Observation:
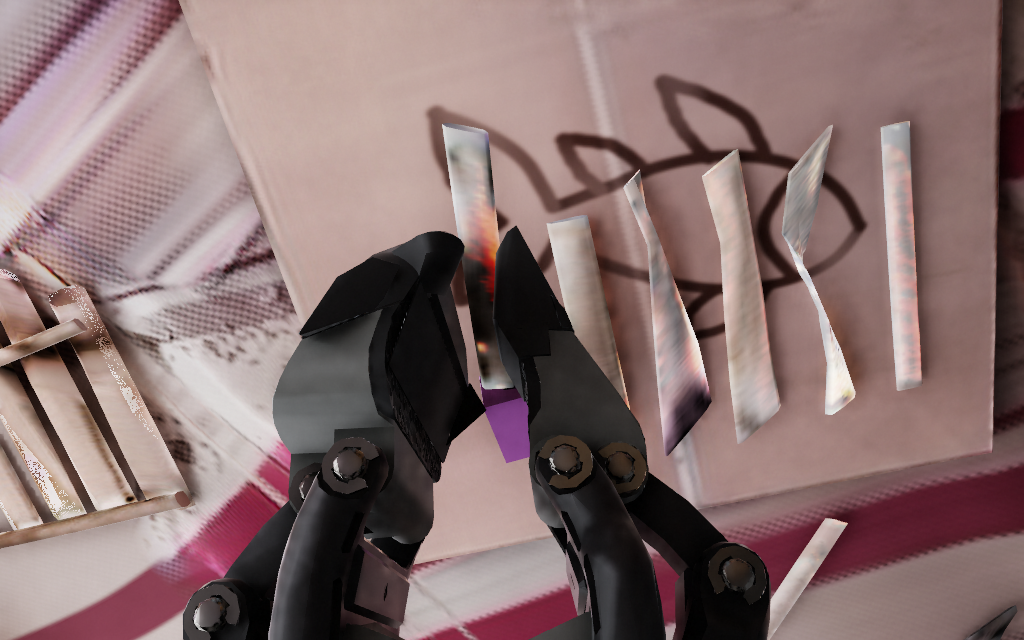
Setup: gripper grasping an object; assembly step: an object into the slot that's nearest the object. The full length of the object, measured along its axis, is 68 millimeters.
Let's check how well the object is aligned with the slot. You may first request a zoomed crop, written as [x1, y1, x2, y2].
[420, 260, 580, 420]
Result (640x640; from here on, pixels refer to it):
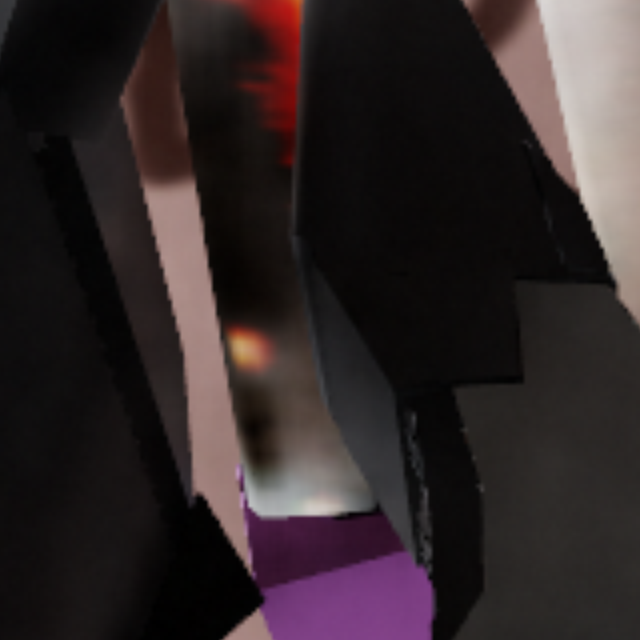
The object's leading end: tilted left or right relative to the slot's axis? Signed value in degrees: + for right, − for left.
-10
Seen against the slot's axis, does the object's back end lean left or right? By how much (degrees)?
10 degrees right
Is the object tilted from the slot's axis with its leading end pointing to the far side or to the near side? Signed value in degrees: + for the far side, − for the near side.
-3
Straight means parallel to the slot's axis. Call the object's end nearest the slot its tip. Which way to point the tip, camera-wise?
Away from the camera.
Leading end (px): [317, 506]
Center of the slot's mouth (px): [385, 491]
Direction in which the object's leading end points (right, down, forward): [0.08, 0.80, 0.60]
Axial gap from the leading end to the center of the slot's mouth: 1.8 mm
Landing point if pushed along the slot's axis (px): [324, 525]
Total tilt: 11 degrees
